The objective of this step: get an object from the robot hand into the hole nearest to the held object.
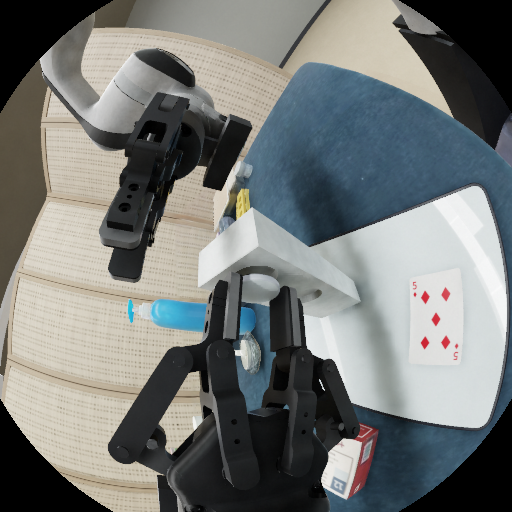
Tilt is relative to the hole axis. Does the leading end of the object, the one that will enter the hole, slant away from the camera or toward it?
away
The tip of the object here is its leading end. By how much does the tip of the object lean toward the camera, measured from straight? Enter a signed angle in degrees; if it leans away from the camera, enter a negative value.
-5°
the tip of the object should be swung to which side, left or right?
left
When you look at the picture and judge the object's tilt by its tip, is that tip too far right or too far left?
The tip is too far right.
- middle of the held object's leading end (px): [255, 281]
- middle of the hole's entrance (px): [254, 278]
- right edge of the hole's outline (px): [278, 275]
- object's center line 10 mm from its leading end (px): [255, 295]
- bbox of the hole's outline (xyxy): [230, 265, 277, 288]
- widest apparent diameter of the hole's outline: 48 px
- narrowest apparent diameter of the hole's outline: 22 px
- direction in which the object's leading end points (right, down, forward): [-0.03, -0.77, 0.64]
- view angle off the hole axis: 62°
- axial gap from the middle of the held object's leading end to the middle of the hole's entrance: 3 mm
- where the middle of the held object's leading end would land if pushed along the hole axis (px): [254, 277]
